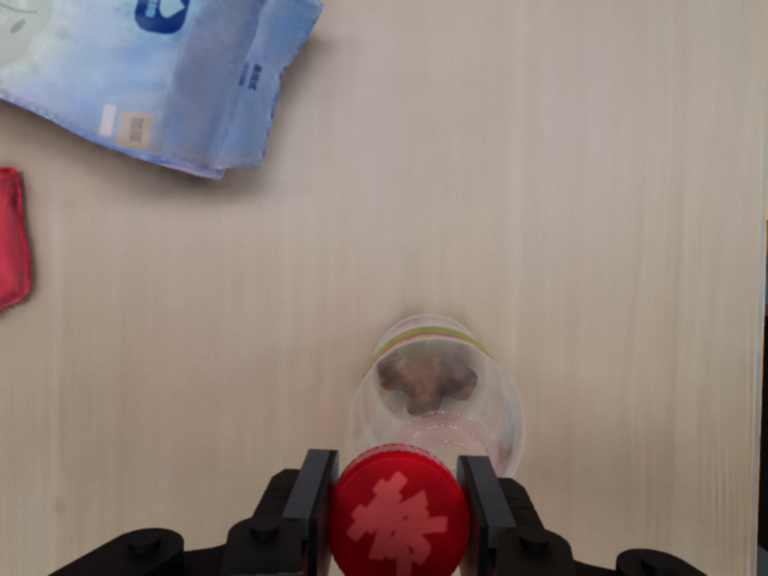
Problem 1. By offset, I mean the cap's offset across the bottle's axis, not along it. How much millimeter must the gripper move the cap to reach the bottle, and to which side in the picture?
11.6 mm to the right
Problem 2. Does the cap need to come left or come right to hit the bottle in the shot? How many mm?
Right, 11.6 mm
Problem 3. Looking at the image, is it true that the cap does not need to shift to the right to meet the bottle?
No
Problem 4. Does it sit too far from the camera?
No.
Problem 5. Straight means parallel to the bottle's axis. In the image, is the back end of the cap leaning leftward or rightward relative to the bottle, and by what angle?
Rightward, 3°
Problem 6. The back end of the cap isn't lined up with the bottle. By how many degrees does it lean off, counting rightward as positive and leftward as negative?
+3°
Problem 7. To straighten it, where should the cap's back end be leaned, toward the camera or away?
It should be leaned away from the camera.
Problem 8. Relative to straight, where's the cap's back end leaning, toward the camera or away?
It's leaning toward the camera.
